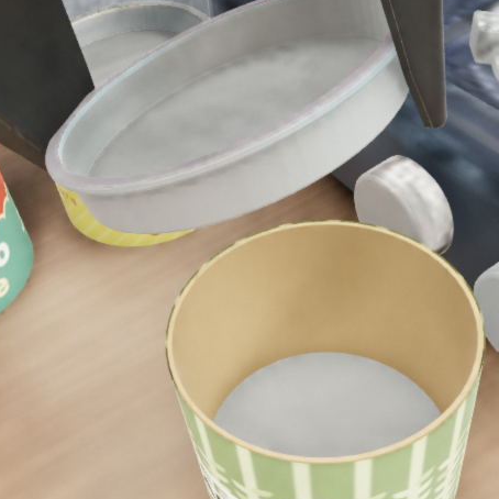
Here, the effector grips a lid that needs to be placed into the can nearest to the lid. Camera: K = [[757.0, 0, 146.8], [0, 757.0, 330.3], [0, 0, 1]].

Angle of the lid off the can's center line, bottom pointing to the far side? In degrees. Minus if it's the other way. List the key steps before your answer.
If it were straight, the lid would be seen about 54° from end-on
It's seen about 67° from end-on
Its tail end leans 67 - 54 = 13° to the far side, so its bottom points to the near side
So: -13
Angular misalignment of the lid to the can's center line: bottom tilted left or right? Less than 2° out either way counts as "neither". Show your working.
Bottom at [237, 131]
10 mm back along its center line: [216, 79]
If it were straight, that would be at [230, 81]
The difference has a component of 14.7 px left
At about 6.11 px/mm, that's 14.7 / 6.11 = 2.4 mm
Its tail end leans asin(2.4 / 10) = 14° that way, so its bottom points right
So: right
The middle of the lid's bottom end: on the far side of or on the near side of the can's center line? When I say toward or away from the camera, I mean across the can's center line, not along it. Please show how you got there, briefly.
Bottom at [237, 131], can at [317, 327]
Gap along the axis ≈ 42.1 mm
Pushed straight in, it lands at [258, 292]
Its miss has a component of 39.8 px to the far side
Scale that way ≈ 3.62 px/mm
Offset = 39.8 / 3.62 = 11.0 mm
So: far side
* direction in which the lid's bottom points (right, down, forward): [0.42, 0.73, 0.54]
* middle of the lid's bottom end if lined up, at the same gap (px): [309, 163]
